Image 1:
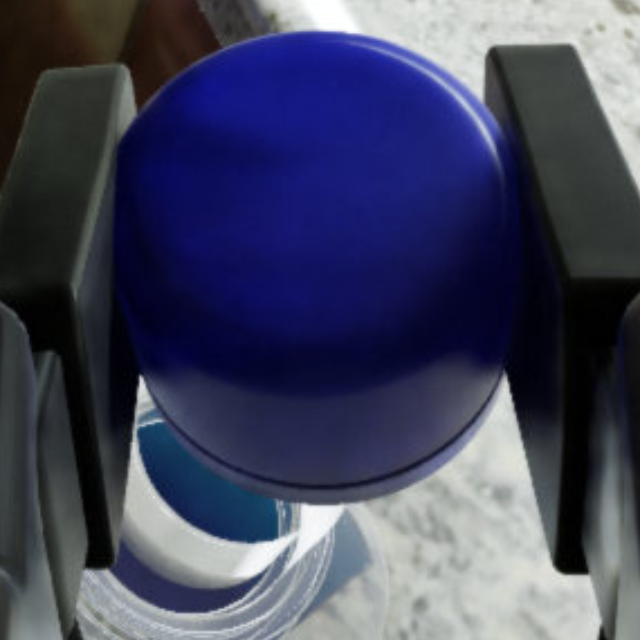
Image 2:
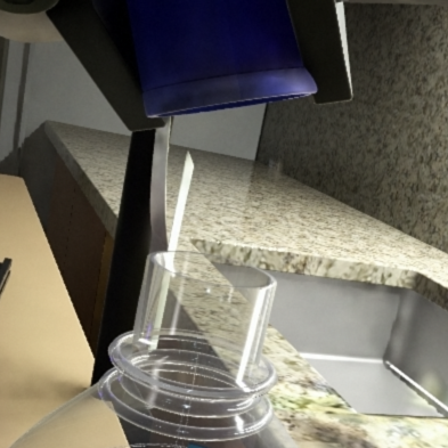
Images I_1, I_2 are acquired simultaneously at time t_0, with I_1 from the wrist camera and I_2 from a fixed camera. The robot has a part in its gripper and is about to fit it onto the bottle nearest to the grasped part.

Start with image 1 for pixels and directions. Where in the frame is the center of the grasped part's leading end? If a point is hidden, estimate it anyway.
(320, 327)
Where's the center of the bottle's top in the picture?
(239, 438)
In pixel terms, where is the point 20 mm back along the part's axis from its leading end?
(307, 203)
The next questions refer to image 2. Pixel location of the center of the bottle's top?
(212, 269)
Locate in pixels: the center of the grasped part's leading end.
(232, 105)
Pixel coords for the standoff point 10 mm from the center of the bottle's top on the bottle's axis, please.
(222, 218)
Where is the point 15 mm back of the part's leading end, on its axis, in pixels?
(218, 16)
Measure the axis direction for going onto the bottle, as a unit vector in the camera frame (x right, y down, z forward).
[-0.22, 0.94, 0.27]
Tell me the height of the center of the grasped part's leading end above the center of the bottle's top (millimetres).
30.6 mm
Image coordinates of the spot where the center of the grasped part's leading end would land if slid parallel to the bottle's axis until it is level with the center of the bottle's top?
(201, 269)
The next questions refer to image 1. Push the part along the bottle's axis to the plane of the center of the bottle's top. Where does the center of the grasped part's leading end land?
(223, 458)
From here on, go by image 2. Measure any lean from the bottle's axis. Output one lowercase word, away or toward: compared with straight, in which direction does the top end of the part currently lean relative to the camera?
away
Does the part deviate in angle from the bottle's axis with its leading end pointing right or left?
Right
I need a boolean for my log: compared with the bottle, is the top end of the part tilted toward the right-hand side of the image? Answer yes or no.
no
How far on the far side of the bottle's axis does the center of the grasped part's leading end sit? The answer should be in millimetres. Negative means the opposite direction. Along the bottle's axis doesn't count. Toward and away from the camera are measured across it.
-2.0
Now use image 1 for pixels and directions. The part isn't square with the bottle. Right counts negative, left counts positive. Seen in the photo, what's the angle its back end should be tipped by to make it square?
-21°
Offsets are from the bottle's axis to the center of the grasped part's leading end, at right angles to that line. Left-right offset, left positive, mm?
1.8 mm
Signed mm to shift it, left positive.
-1.8 mm
